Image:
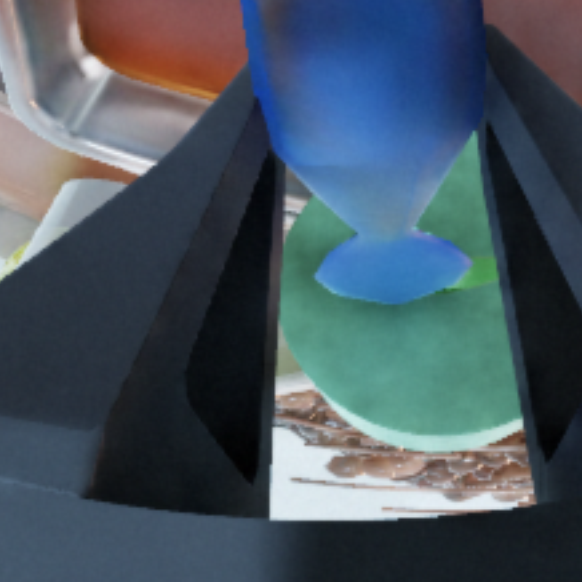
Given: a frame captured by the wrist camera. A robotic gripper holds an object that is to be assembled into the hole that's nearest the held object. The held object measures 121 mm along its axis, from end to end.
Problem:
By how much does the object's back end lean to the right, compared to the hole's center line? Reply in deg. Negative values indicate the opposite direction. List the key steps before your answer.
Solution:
Leading end at (397, 298)
50 mm back along its center line: (388, 220)
If it were straight, that would be at (386, 219)
The difference has a component of 1.7 px to the right
At about 5.65 px/mm, that's 1.7 / 5.65 = 0.3 mm
Its back end leans asin(0.3 / 50) = 0° that way
Answer: 0

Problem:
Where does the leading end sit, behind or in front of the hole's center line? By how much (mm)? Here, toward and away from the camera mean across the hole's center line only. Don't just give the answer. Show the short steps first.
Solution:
Leading end at (397, 298), hole at (443, 277)
Gap along the axis ≈ 1.4 mm
Pushed straight in, it lands at (397, 299)
Its miss has a component of 20.0 px toward the viewer
Scale that way ≈ 3.78 px/mm
Offset = 20.0 / 3.78 = 5.3 mm
Answer: 5.3 mm in front

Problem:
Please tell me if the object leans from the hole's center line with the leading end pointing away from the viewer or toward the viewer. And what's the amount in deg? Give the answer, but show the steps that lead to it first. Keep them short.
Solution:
Leading end at (397, 298)
50 mm back along its center line: (388, 220)
If it were straight, that would be at (386, 219)
The difference has a component of 0.9 px toward the viewer
At about 4.93 px/mm, that's 0.9 / 4.93 = 0.2 mm
Its back end leans asin(0.2 / 50) = 0° that way
Answer: 0 degrees

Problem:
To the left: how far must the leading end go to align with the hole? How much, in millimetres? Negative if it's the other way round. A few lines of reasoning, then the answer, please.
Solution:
Leading end at (397, 298), hole at (443, 277)
Gap along the axis ≈ 1.4 mm
Pushed straight in, it lands at (397, 299)
Its miss has a component of 47.1 px to the left
Scale that way ≈ 4.27 px/mm
Offset = 47.1 / 4.27 = 11.0 mm
Answer: -11.0
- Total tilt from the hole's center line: 0 degrees
